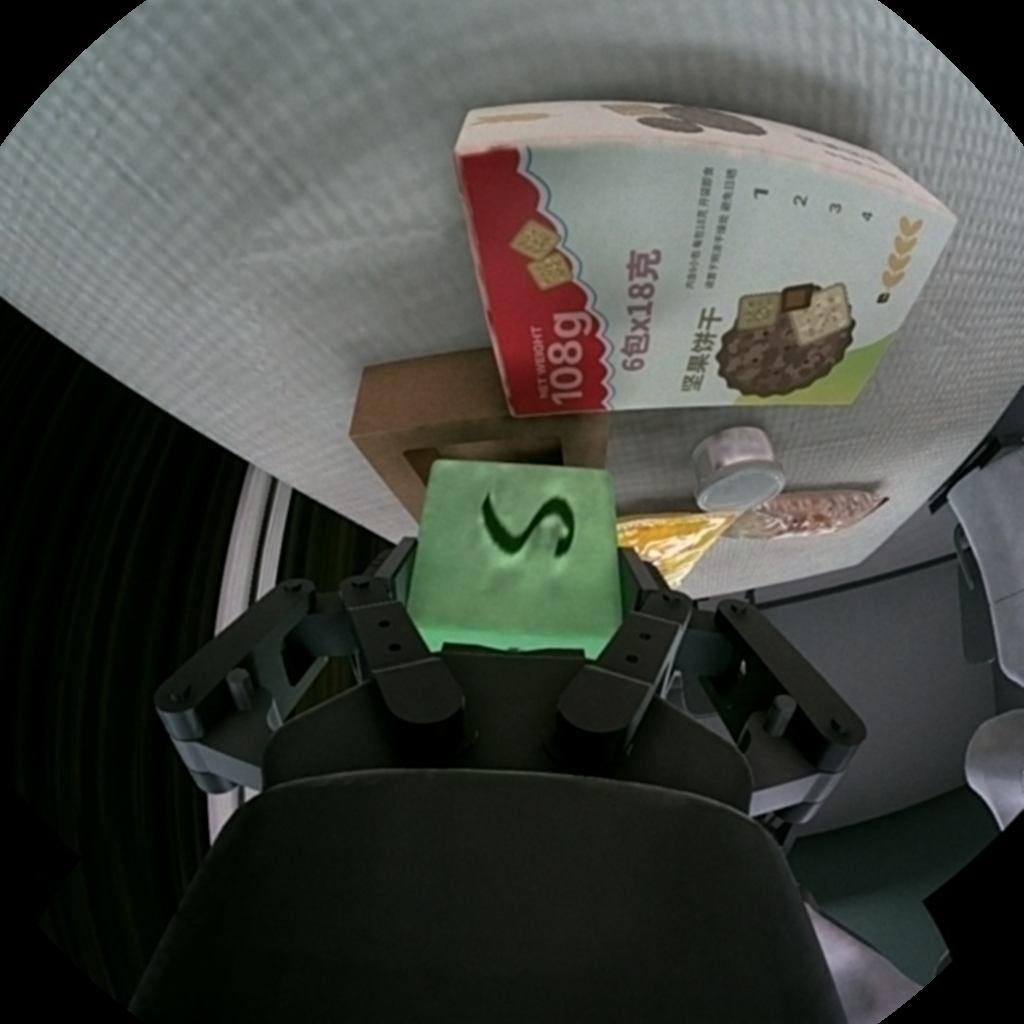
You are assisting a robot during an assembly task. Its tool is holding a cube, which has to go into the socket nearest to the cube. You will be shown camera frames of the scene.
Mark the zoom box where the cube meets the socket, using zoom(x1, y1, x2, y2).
zoom(300, 270, 730, 700)
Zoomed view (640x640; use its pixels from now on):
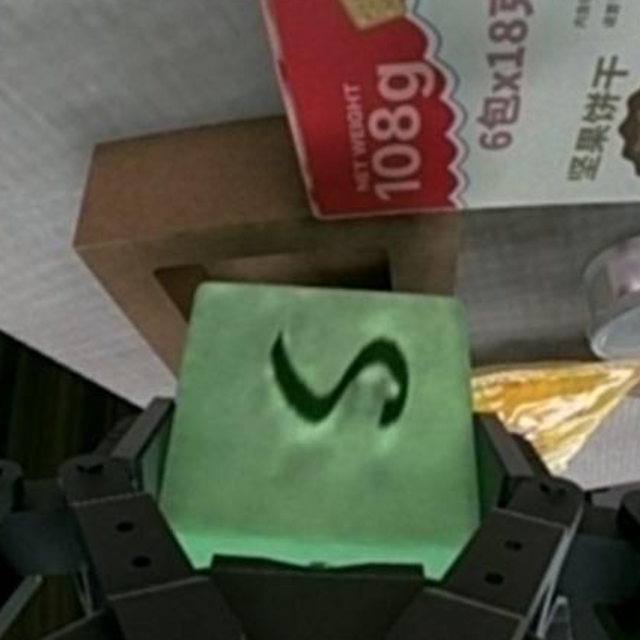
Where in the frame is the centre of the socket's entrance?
[287, 312]
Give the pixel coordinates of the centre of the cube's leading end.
[327, 360]
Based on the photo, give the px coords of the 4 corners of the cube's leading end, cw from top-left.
[198, 278], [469, 294], [424, 422], [220, 410]
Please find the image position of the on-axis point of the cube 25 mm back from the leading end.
[324, 432]
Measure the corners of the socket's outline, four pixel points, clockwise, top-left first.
[150, 269], [392, 244], [397, 348], [212, 363]
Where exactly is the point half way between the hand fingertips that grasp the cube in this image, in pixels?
[323, 441]
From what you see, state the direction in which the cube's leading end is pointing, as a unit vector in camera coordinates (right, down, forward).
[0.05, -0.82, 0.57]
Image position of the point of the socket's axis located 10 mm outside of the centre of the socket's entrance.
[288, 339]
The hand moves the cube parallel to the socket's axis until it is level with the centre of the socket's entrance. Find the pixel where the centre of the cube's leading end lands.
[325, 290]
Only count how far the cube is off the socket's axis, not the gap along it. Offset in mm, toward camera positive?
14.5 mm
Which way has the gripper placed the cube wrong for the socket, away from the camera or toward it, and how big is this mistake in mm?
Toward the camera, 14.5 mm.
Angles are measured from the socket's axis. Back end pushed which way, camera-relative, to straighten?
Away from the camera.
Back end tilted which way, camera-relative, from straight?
Toward the camera.
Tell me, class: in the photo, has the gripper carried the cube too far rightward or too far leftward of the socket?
It has carried it too far rightward.
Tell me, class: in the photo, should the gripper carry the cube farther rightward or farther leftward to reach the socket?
It should carry it farther leftward.
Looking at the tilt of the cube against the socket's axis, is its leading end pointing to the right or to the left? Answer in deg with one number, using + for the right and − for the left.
+4
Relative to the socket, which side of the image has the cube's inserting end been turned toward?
Right
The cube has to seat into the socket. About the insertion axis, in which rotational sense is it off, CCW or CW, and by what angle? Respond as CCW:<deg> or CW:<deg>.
CW:9
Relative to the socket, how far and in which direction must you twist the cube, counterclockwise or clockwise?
Twist it 9° counterclockwise.
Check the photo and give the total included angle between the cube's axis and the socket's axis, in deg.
11 degrees
